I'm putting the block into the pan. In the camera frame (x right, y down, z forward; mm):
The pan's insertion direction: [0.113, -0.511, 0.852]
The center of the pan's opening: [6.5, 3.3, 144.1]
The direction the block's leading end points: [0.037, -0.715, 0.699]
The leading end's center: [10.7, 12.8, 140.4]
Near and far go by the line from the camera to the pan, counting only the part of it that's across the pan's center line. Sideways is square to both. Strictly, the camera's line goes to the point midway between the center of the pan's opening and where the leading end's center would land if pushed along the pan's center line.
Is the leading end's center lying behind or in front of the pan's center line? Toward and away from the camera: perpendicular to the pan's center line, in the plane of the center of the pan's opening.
behind
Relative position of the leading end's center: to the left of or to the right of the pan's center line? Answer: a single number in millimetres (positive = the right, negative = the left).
5.4
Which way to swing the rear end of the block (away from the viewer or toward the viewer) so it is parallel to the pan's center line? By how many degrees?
toward, 14.5 degrees
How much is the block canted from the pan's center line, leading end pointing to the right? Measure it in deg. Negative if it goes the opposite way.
-5.0
